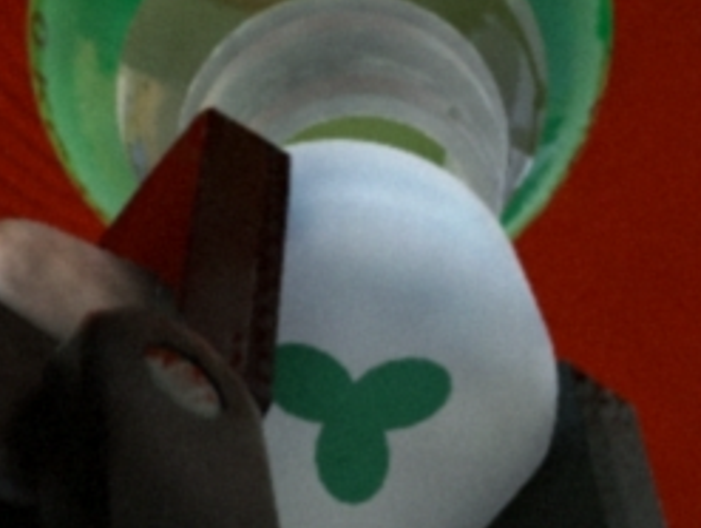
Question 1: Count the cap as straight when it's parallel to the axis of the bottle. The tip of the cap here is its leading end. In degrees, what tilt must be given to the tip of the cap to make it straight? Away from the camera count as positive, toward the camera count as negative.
-2°
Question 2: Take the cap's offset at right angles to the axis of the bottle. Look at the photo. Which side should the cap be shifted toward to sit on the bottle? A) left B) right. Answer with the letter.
B
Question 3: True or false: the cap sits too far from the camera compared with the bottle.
False
